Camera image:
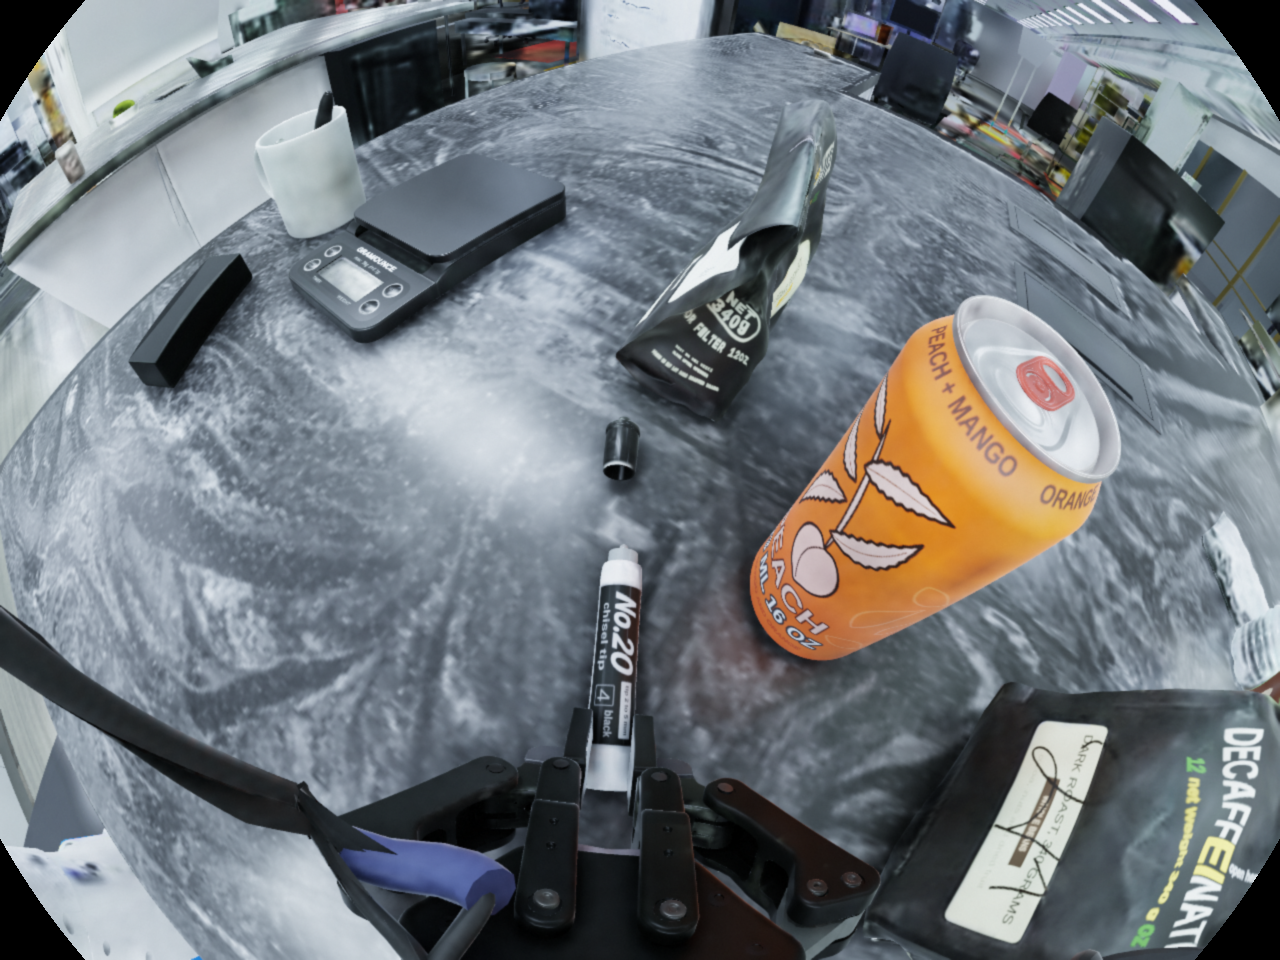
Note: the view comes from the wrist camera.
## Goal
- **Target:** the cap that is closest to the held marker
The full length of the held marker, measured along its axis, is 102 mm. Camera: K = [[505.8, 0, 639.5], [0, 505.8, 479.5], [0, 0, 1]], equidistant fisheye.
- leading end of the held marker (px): (624, 544)
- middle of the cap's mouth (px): (618, 472)
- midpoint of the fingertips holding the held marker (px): (610, 736)
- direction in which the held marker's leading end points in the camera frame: [0.06, -0.85, 0.52]
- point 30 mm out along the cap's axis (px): (613, 530)
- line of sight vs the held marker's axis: 66 degrees
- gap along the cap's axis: 37.2 mm
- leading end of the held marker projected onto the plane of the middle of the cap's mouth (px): (630, 471)
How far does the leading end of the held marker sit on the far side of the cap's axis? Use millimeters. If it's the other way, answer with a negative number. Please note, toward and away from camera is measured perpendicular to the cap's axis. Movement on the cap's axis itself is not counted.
-2.3
